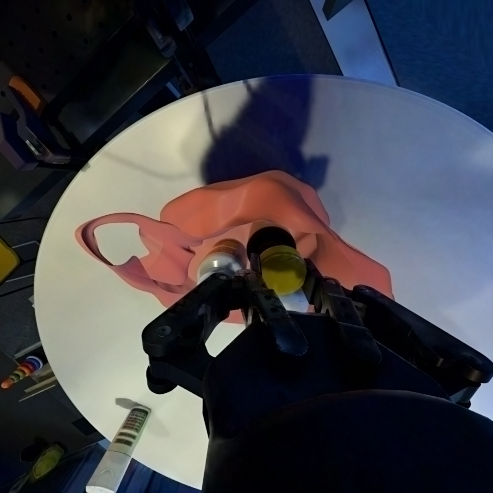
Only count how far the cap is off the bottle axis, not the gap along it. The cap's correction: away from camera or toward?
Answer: Toward the camera.
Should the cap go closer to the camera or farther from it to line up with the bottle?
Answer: Closer
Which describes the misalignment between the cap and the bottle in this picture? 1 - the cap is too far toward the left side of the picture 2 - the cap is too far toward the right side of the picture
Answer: 2
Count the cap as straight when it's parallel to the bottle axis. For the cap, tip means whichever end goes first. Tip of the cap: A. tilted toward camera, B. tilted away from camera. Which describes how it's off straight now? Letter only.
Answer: A
